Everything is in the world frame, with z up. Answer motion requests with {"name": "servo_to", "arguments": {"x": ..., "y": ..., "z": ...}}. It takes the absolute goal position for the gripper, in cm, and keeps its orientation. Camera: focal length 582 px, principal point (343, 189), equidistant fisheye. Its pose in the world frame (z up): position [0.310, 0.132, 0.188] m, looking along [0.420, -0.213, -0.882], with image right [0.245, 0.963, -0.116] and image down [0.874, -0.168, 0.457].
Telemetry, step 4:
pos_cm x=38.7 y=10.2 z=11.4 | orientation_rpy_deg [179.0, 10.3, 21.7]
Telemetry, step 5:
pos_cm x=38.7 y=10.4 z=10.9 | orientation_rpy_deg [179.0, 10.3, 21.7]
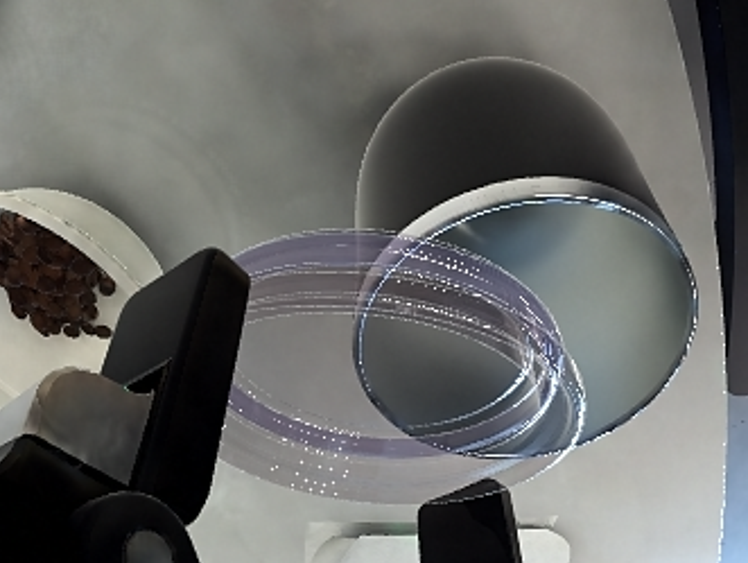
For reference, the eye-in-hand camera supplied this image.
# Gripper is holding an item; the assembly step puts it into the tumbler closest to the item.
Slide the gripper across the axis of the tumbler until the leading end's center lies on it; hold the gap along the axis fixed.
{"name": "servo_to", "arguments": {"x": 40.3, "y": 13.5, "z": 10.9}}
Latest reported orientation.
[179.0, 10.3, 21.7]
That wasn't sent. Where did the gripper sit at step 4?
x=38.7 y=10.2 z=11.4
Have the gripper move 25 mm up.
{"name": "servo_to", "arguments": {"x": 38.7, "y": 10.4, "z": 13.4}}
